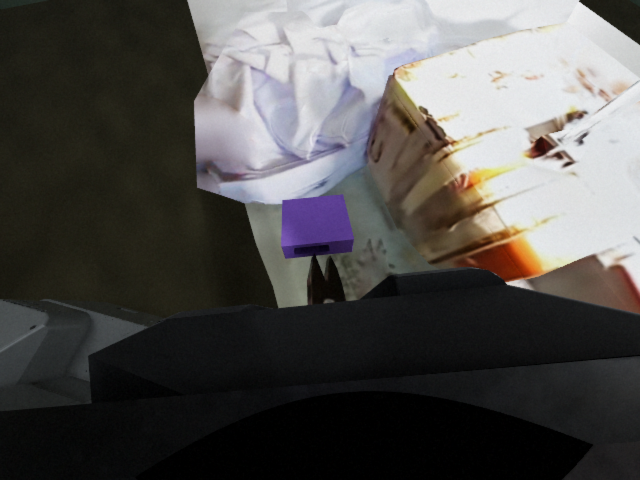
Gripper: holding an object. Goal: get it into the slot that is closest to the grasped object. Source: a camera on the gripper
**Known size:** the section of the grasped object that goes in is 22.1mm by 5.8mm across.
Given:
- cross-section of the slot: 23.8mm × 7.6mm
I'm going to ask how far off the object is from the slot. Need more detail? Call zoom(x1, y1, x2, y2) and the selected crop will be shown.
zoom(270, 220, 370, 320)
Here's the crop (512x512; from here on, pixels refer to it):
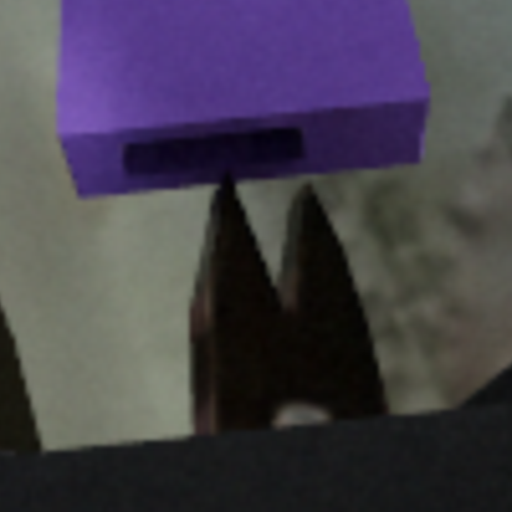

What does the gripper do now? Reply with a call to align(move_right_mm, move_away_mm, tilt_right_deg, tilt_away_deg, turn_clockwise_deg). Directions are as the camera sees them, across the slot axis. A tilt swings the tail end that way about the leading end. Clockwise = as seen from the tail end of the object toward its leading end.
align(-5.7, -3.3, 0, 0, -24)

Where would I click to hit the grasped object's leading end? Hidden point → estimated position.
(261, 185)

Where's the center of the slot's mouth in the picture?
(213, 152)

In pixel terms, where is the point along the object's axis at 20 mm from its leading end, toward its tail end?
(278, 325)

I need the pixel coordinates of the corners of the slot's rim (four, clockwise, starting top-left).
(117, 144), (304, 125), (304, 159), (126, 177)

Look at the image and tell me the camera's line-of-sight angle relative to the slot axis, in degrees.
55

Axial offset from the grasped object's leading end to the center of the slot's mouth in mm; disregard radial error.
3.7 mm

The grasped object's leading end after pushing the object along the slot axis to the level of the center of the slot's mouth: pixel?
(258, 162)

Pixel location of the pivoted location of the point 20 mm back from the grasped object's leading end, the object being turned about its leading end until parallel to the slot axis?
(277, 325)

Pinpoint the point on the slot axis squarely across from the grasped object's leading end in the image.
(215, 175)
